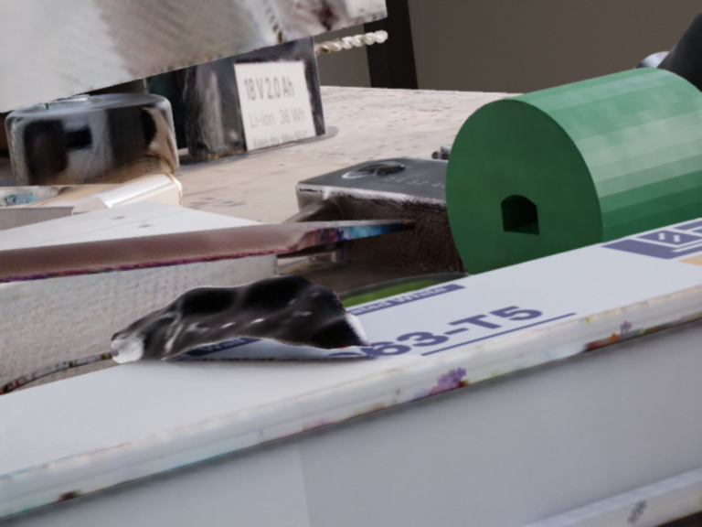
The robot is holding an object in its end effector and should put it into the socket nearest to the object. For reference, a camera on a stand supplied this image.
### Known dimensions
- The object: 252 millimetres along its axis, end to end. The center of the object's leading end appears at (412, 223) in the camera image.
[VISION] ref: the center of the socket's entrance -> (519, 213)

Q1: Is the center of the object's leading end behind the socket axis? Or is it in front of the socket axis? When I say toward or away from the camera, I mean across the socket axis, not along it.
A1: Behind
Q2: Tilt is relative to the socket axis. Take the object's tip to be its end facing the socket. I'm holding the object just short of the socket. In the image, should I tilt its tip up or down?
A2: Up
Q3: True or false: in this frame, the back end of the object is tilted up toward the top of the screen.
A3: True
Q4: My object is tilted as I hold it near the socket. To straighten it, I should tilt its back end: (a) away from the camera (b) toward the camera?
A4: a
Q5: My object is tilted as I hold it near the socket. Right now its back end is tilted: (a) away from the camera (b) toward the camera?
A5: b
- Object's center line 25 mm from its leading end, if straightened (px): (334, 244)
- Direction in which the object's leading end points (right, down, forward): [0.79, -0.08, 0.61]
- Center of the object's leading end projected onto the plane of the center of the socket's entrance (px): (498, 201)
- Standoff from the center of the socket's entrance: 28.9 mm
